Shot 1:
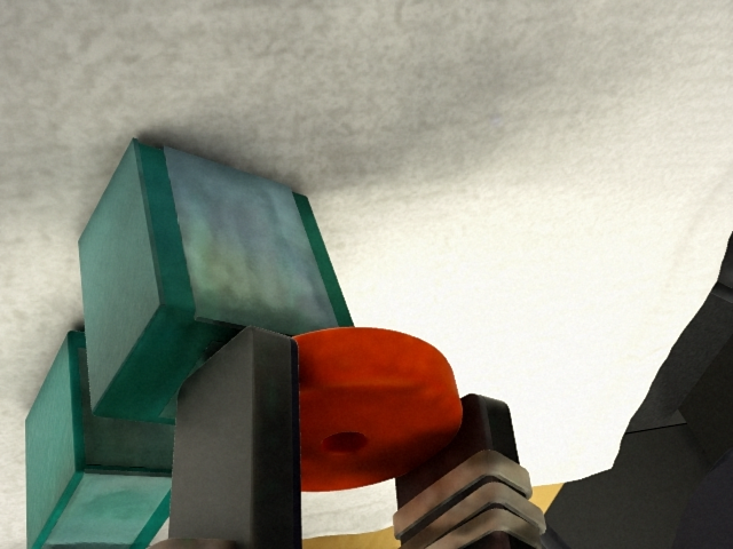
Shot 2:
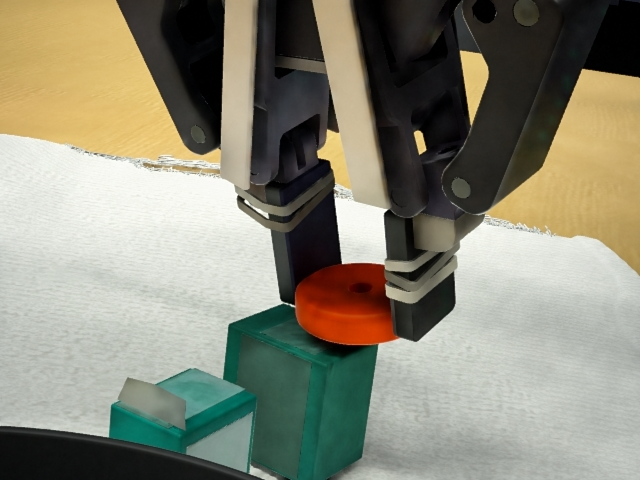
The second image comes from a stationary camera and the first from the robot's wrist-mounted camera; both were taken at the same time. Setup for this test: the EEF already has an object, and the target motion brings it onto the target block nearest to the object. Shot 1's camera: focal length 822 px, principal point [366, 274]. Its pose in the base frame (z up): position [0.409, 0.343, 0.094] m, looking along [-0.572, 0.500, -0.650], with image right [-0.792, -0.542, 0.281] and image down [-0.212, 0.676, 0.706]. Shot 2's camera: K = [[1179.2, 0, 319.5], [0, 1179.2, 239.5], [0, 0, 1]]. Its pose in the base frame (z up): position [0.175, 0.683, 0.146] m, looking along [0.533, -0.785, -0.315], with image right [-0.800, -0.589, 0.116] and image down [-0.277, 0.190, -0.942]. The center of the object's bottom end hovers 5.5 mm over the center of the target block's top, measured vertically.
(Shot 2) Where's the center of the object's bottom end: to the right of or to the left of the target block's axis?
right
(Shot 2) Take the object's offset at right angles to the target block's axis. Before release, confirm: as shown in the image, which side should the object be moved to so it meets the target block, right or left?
Left
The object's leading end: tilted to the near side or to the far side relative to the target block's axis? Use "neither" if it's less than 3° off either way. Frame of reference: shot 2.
far side
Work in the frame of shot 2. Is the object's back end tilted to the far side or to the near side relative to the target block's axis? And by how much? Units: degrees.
4.9° to the near side
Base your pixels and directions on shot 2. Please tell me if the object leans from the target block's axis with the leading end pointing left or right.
right
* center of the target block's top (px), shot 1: [233, 384]
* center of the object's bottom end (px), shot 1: [336, 389]
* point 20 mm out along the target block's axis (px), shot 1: [258, 498]
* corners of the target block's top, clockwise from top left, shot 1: [164, 308], [366, 349], [285, 443], [92, 422]
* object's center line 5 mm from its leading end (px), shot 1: [340, 418]
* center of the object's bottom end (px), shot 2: [360, 317]
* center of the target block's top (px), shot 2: [304, 328]
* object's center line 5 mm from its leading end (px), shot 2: [360, 301]
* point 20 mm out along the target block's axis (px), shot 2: [312, 262]
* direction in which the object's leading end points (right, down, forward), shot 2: [0.02, 0.92, 0.39]
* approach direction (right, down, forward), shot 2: [-0.12, 0.94, 0.32]
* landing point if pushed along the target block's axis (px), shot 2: [358, 335]
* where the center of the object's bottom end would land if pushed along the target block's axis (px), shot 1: [327, 361]
